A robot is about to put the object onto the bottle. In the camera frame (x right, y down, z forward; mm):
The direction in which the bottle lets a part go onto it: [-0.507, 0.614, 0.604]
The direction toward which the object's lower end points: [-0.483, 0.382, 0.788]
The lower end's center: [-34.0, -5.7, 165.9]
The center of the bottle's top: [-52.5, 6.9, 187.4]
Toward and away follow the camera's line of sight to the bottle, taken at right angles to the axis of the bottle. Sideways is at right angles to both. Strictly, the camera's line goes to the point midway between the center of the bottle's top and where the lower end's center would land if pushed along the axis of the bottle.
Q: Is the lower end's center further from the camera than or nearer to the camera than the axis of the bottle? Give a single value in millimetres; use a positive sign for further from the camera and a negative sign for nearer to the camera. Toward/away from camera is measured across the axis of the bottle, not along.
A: -5.6
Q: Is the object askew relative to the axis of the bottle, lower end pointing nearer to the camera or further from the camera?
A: further
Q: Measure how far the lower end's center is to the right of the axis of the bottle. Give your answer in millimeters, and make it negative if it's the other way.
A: 5.0
